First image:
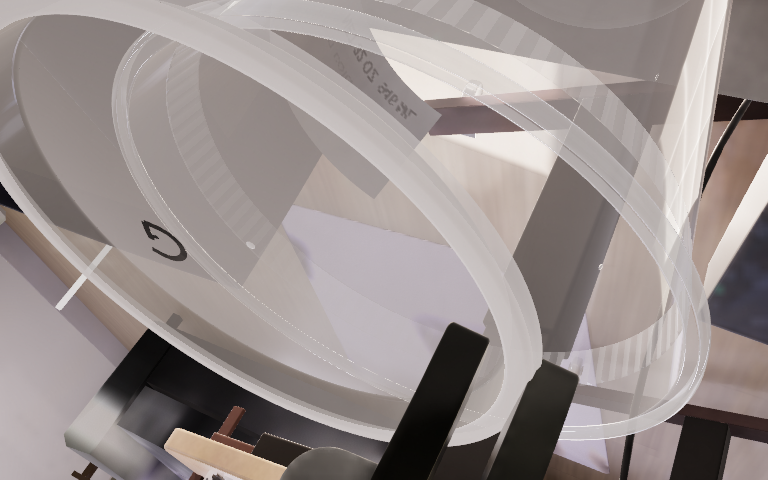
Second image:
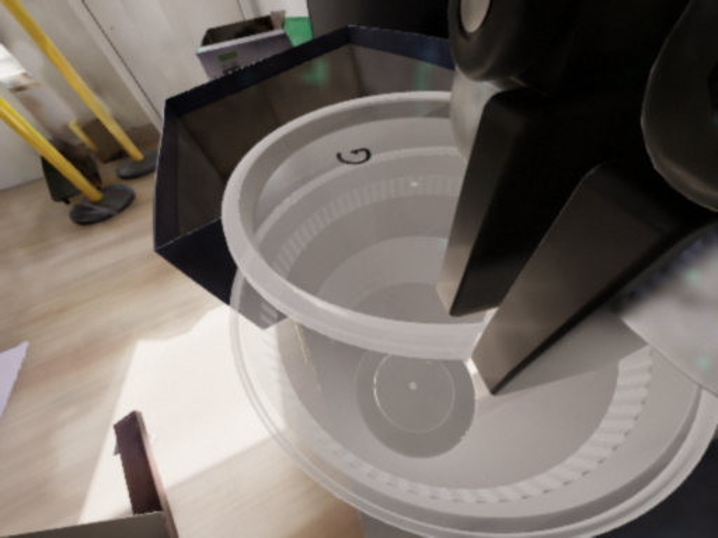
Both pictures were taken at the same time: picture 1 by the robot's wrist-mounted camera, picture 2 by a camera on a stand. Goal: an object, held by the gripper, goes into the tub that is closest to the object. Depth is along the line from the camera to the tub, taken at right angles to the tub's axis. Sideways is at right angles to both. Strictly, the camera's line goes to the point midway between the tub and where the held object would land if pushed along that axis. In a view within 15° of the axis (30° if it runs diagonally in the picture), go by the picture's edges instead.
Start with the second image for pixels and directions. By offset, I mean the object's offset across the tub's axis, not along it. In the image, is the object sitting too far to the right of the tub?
No
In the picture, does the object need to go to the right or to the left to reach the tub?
It needs to go to the right.
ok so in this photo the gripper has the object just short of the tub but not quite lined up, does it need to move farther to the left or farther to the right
farther to the right
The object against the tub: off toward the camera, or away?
away
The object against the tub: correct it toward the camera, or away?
toward the camera
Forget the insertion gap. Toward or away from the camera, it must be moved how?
Toward the camera
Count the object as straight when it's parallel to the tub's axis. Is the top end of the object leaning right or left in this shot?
Right.
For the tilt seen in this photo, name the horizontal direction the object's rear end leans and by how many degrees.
Right, 3.2°
